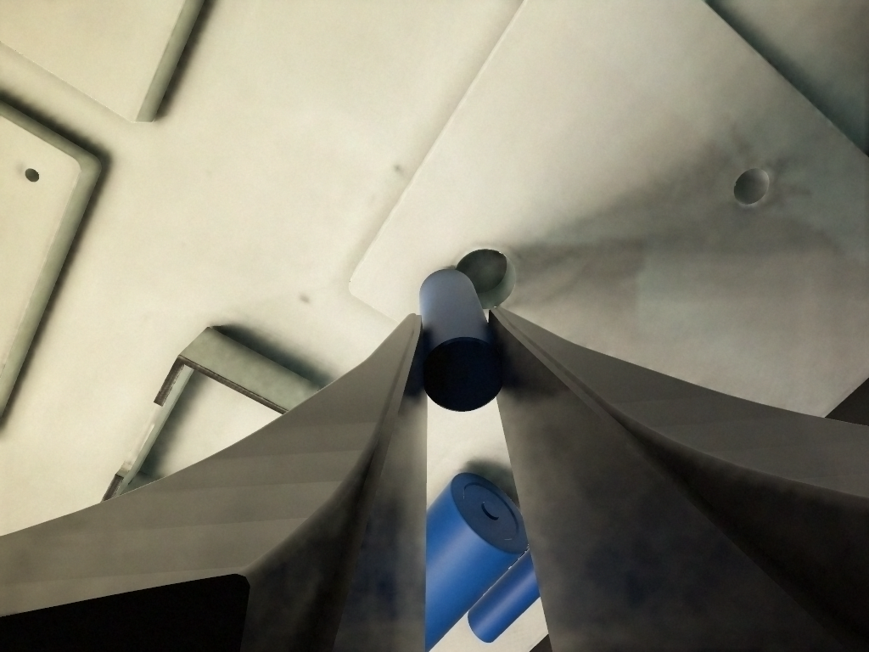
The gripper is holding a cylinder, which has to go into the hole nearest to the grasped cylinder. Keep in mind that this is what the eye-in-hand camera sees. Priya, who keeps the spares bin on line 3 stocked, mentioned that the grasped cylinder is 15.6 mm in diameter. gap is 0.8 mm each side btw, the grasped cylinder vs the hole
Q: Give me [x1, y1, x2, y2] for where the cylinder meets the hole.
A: [320, 150, 580, 410]
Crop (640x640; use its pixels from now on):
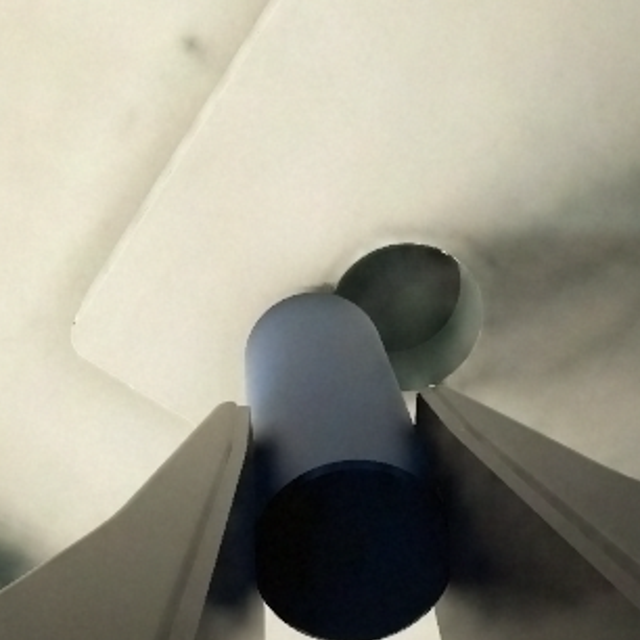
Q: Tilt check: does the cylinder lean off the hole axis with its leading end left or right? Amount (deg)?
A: left, 1°
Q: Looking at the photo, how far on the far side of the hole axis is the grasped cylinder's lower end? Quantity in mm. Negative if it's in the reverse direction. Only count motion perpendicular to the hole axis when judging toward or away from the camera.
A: 1
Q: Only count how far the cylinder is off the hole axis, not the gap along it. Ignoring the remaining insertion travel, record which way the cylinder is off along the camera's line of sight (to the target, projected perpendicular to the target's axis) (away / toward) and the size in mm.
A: Away, 1 mm
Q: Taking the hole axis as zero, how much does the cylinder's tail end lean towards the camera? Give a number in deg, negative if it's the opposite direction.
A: 1
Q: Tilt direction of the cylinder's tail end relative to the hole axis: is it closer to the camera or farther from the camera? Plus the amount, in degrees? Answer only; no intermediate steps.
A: closer, 1°
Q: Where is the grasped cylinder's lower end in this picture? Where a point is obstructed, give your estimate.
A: [313, 358]
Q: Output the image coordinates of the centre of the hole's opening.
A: [404, 319]
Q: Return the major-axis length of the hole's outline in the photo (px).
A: 154 px
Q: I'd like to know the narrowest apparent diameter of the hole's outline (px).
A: 144 px
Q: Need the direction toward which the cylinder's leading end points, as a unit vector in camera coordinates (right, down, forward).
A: [-0.04, -0.36, 0.93]
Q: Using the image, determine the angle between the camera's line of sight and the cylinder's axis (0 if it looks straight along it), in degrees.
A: 18°
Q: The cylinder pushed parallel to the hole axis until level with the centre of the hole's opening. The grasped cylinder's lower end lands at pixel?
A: [312, 355]
